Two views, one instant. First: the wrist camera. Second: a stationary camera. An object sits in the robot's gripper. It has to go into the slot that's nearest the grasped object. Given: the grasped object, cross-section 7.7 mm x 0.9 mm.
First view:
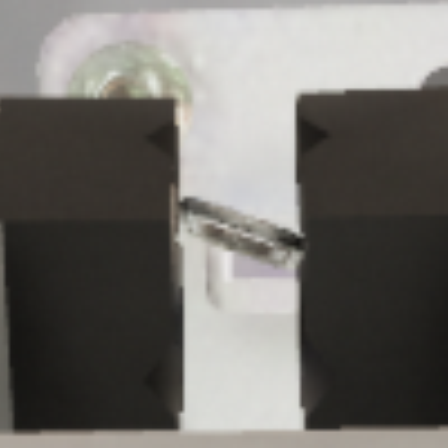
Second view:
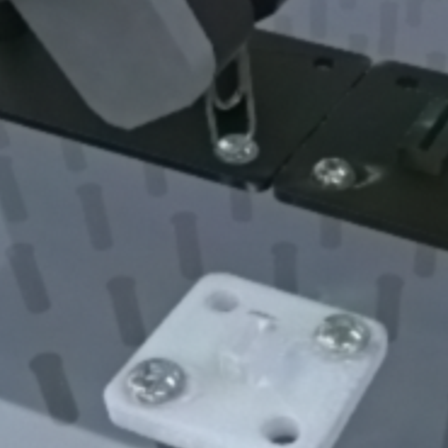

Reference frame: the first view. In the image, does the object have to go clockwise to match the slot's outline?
No.
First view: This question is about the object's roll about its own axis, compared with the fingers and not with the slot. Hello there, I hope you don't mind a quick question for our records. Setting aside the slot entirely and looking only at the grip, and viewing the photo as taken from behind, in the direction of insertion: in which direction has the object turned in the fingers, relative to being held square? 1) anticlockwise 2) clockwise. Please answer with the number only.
2
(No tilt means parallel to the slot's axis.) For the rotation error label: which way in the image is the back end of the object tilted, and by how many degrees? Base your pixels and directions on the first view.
Right, 5°
